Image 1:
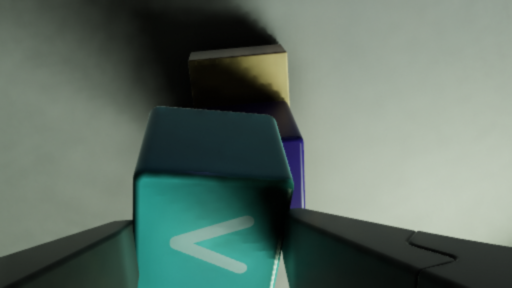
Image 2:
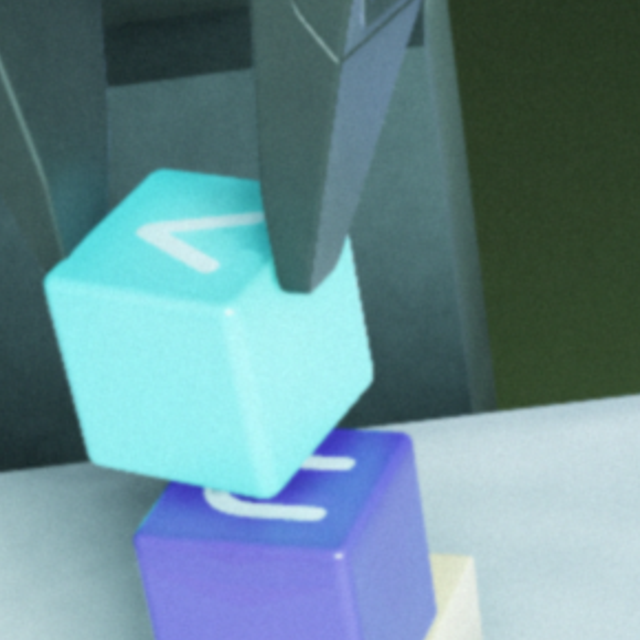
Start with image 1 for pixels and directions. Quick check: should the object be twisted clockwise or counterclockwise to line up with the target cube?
counterclockwise

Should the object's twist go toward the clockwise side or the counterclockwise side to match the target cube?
counterclockwise

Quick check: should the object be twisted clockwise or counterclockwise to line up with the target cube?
counterclockwise

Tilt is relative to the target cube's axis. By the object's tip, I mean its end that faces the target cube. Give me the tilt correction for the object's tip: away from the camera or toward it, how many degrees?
Away from the camera, 4°

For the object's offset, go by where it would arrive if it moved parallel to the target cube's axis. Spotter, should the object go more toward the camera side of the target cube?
No

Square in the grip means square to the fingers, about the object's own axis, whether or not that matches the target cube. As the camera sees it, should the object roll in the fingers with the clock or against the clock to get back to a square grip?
against the clock

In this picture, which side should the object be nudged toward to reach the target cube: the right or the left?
It should be nudged toward the right.
